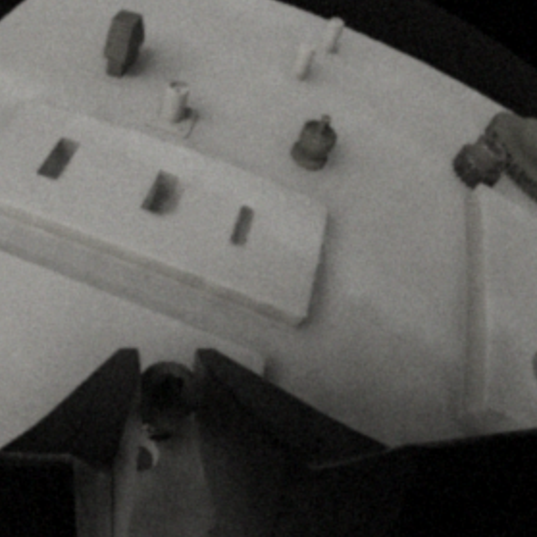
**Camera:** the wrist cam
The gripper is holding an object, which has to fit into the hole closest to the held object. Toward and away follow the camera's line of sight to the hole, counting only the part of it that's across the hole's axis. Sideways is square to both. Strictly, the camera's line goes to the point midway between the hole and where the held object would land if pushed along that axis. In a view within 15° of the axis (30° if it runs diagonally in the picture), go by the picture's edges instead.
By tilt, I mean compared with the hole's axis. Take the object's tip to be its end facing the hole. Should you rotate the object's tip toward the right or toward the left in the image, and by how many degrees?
Toward the left, 3.1°
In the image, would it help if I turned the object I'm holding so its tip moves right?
No
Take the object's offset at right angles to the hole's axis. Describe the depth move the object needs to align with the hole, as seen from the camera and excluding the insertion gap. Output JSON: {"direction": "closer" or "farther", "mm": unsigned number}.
{"direction": "closer", "mm": 8}
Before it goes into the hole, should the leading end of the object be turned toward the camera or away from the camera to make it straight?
toward
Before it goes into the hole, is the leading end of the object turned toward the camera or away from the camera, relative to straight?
away
